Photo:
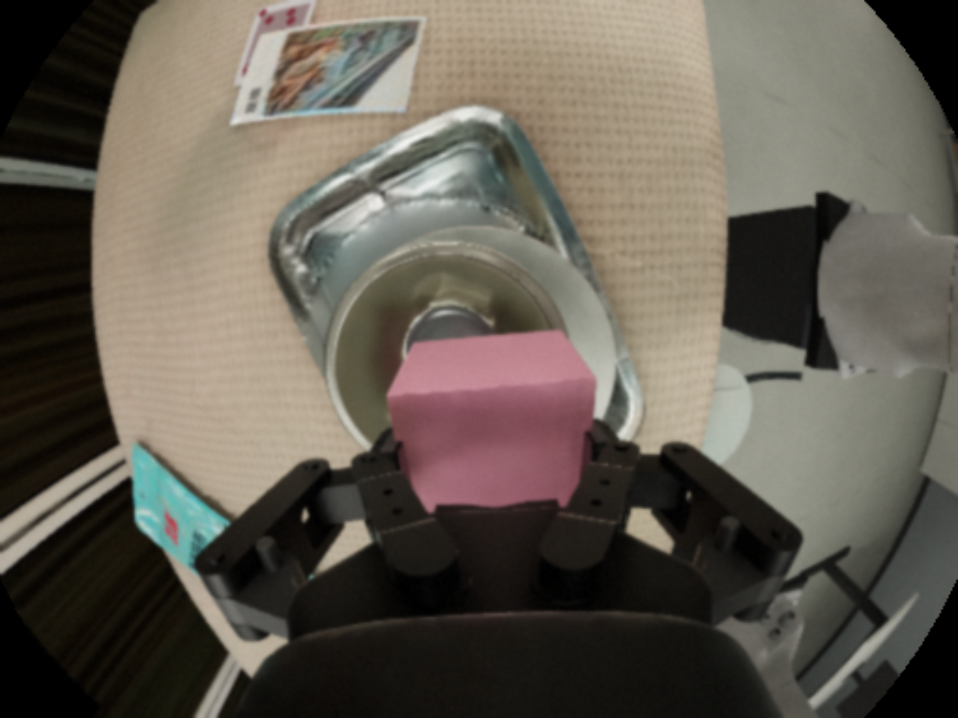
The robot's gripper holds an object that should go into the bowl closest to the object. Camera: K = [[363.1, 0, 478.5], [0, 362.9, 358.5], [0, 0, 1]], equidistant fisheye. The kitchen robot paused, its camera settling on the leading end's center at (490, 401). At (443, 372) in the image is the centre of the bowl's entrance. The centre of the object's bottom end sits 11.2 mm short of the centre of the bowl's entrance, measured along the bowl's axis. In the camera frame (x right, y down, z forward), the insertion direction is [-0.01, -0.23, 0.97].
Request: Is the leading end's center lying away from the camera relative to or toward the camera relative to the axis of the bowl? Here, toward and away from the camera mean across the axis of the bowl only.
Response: away
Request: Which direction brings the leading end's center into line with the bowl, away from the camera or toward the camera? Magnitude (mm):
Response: toward, 10.1 mm
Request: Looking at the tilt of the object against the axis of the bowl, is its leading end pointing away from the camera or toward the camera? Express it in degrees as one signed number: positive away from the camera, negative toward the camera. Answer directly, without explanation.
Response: -8.0
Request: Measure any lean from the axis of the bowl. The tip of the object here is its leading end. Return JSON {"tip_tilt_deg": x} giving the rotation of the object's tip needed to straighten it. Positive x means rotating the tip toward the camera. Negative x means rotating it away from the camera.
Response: {"tip_tilt_deg": -8.0}
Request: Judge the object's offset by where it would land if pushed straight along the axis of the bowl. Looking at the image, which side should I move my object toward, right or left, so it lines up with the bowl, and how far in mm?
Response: Left, 25.3 mm
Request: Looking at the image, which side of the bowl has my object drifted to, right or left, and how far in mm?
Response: Right, 25.3 mm
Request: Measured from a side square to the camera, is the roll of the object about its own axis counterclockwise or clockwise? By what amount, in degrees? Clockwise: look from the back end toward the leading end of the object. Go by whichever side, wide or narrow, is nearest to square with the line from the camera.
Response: clockwise, 0.2 degrees
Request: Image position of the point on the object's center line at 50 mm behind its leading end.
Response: (494, 462)
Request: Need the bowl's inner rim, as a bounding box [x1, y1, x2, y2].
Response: [334, 252, 560, 474]
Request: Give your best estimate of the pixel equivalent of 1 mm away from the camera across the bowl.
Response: 1.8
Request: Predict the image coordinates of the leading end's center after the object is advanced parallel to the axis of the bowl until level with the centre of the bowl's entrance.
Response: (490, 394)
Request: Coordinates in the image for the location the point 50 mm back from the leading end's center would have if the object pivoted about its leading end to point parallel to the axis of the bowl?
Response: (495, 447)
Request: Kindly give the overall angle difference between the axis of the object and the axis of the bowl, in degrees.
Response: 8.0 degrees
